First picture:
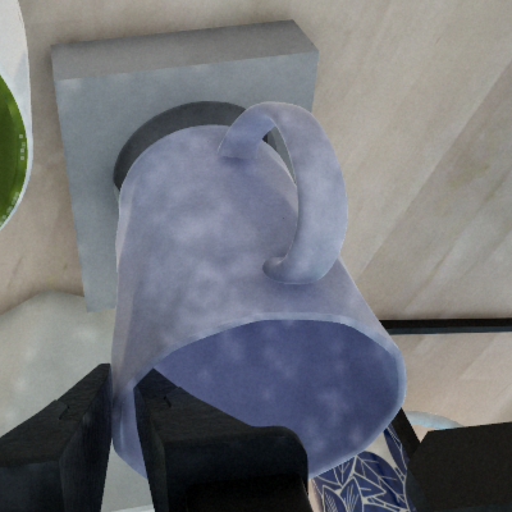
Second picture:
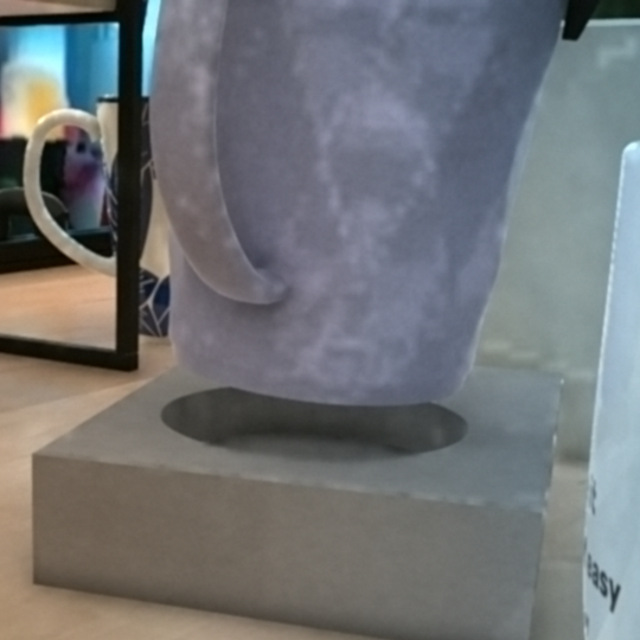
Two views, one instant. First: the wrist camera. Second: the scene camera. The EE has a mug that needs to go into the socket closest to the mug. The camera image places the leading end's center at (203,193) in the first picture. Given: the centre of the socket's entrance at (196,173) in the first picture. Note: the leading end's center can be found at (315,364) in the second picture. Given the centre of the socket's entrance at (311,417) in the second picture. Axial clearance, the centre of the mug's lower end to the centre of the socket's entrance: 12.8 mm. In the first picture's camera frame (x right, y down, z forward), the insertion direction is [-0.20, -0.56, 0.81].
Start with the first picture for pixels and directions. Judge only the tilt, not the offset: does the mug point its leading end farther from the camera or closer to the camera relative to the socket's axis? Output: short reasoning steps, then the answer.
If it were straight, the mug would be seen about 42° from end-on
It's seen about 40° from end-on
Its rear end leans 42 - 40 = 2° closer to the camera, so its leading end points farther from the camera
So: farther
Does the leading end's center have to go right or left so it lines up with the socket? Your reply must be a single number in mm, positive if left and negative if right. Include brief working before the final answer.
Leading end at (203,193), socket at (196,173)
Gap along the axis ≈ 12.8 mm
Pushed straight in, it lands at (196,174)
Its miss has a component of 0.8 px left
Scale that way ≈ 2.33 px/mm
Offset = 0.8 / 2.33 = 0.3 mm
So: -0.3
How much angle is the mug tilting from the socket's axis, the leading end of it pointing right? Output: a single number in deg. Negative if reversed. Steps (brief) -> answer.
Leading end at (203,193)
50 mm back along its center line: (226,283)
If it were straight, that would be at (237,284)
The difference has a component of 9.5 px left
At about 2.86 px/mm, that's 9.5 / 2.86 = 3.3 mm
Its rear end leans asin(3.3 / 50) = 4° that way, so its leading end points right
So: 4
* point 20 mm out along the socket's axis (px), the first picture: (208,203)
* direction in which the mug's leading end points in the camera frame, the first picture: [-0.12, -0.55, 0.83]
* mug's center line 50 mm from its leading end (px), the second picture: (343,147)
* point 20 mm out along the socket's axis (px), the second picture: (316,334)
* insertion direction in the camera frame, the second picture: [0.00, 0.96, 0.28]
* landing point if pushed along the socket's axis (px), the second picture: (312,416)
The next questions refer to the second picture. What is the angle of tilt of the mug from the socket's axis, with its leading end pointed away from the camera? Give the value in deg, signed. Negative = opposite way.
2
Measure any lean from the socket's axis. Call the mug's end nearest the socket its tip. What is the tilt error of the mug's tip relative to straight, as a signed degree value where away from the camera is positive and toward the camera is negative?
+2°
